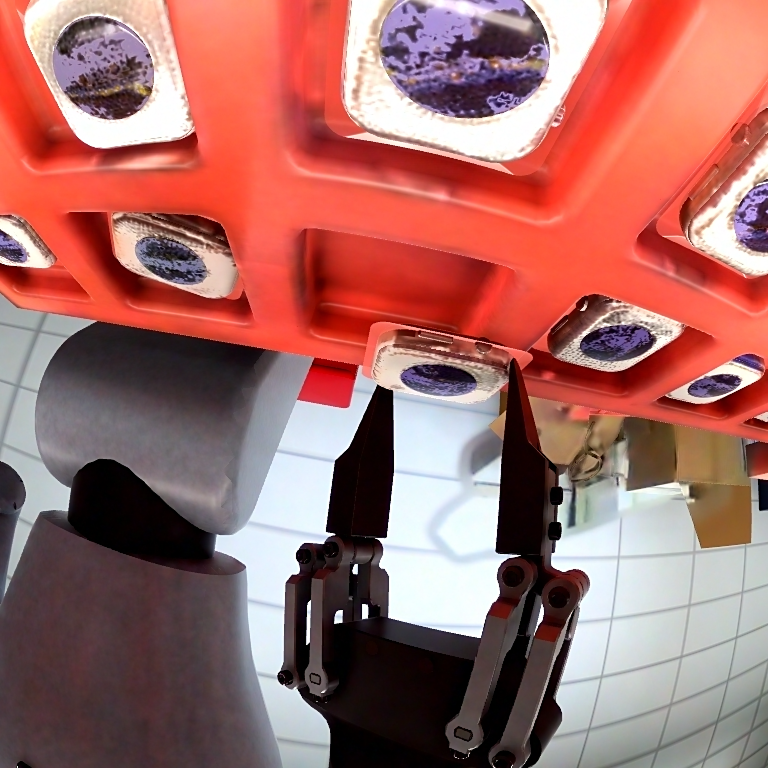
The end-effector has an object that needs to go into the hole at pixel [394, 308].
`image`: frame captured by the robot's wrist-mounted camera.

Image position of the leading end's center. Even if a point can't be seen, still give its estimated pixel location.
[441, 355]
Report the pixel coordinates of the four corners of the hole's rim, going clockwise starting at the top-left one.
[289, 226], [528, 272], [461, 363], [304, 335]
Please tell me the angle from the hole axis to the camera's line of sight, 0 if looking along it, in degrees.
59
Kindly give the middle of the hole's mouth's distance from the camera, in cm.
11.6 cm
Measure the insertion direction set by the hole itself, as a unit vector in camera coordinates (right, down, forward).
[0.14, -0.93, 0.35]
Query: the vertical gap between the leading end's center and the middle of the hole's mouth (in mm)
1.4
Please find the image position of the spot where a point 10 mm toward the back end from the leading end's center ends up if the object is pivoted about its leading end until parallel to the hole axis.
[438, 382]
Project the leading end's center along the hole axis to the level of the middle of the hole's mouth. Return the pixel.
[441, 352]
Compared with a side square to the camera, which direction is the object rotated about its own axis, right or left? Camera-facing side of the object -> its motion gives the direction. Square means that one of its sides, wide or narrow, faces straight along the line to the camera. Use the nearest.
right
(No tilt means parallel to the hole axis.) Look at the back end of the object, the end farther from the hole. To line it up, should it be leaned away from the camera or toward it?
Away
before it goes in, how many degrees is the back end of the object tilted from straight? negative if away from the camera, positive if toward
+2°
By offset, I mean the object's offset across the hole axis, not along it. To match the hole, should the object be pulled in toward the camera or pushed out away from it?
Pulled in
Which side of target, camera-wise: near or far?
Far.
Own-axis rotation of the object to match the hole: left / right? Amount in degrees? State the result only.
1° left
